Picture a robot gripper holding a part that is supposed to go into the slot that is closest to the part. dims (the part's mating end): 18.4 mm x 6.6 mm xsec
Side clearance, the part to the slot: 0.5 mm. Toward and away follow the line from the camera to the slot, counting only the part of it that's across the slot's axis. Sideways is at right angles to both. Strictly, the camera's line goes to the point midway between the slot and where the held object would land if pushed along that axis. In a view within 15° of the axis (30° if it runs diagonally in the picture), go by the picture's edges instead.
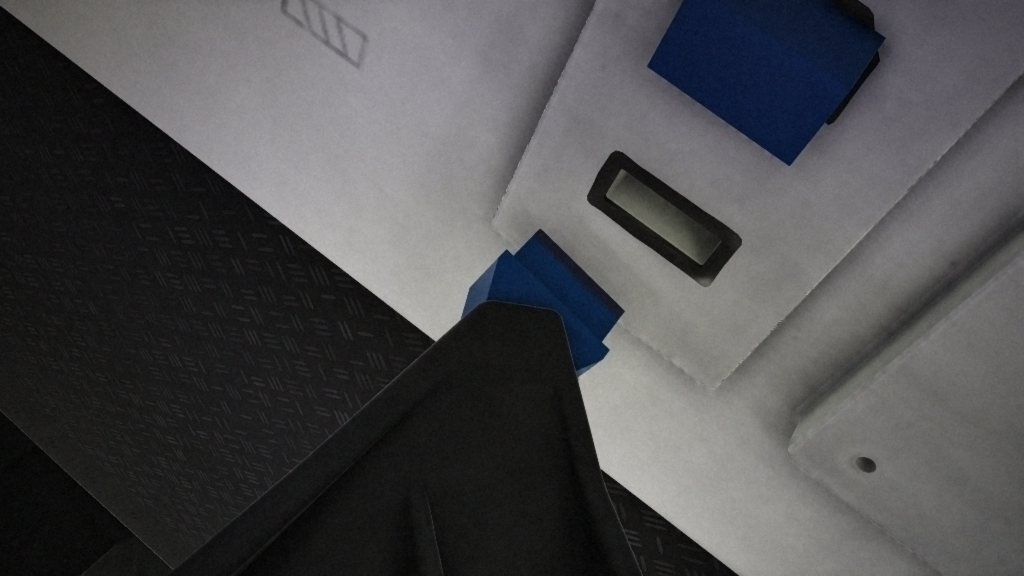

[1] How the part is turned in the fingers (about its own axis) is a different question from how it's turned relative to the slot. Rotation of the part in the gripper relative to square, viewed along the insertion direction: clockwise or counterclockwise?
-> Clockwise
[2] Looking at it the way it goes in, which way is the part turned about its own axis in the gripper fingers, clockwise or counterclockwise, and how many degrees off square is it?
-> 6° clockwise
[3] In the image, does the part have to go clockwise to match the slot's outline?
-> No.
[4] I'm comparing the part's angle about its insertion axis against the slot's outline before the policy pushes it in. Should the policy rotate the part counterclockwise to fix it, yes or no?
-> Yes.
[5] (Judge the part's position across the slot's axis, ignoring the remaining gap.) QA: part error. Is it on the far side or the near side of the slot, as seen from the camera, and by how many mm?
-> Far side, 9.8 mm
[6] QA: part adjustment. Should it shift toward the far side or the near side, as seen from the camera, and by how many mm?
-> Near side, 9.8 mm
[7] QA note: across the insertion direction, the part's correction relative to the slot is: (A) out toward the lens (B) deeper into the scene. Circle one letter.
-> A
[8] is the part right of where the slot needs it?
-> no
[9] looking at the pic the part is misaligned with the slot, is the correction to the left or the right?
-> to the right
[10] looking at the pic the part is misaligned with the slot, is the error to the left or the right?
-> to the left
